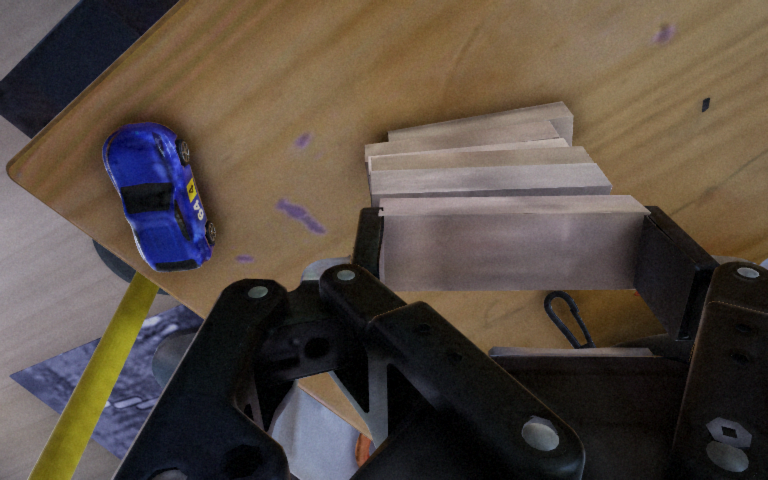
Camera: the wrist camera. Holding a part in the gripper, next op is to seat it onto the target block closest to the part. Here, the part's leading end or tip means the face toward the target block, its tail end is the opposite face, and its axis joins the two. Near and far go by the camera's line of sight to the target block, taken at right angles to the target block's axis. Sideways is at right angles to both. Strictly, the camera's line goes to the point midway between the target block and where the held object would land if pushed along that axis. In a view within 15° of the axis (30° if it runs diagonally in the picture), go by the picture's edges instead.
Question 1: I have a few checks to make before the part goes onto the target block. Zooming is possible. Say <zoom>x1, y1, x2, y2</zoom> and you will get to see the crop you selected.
<zoom>330, 50, 760, 480</zoom>
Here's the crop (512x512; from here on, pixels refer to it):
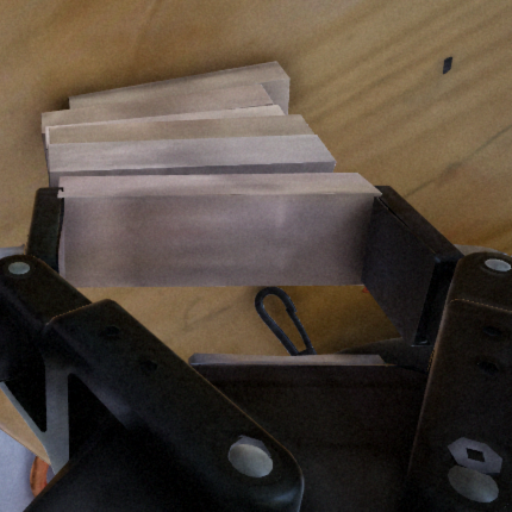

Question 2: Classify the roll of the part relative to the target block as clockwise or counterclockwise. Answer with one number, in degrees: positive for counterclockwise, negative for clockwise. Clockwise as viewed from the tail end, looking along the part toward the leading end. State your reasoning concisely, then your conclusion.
Across its leading end, its midline runs from (60, 220) to (350, 216)
Matched to the target block, that would run from (60, 219) to (350, 217)
So it's rolled about 0°
So: 0

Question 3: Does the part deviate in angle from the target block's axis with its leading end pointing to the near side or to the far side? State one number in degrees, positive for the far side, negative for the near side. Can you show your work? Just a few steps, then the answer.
Leading end at (204, 218)
10 mm back along its center line: (211, 234)
If it were straight, that would be at (213, 242)
The difference has a component of 7.4 px to the near side
At about 3.05 px/mm, that's 7.4 / 3.05 = 2.4 mm
Its tail end leans asin(2.4 / 10) = 14° that way, so its leading end points to the far side
So: 14
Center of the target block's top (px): (188, 205)
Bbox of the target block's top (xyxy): [47, 160, 338, 246]
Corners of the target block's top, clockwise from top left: (47, 170), (338, 160), (316, 235), (50, 246)
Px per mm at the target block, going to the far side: 2.9
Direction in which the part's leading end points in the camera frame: [0.02, -0.40, 0.92]
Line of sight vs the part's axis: 25 degrees
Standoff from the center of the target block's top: 7.5 mm
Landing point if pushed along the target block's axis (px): (198, 202)
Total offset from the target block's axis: 2.6 mm
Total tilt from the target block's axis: 14 degrees
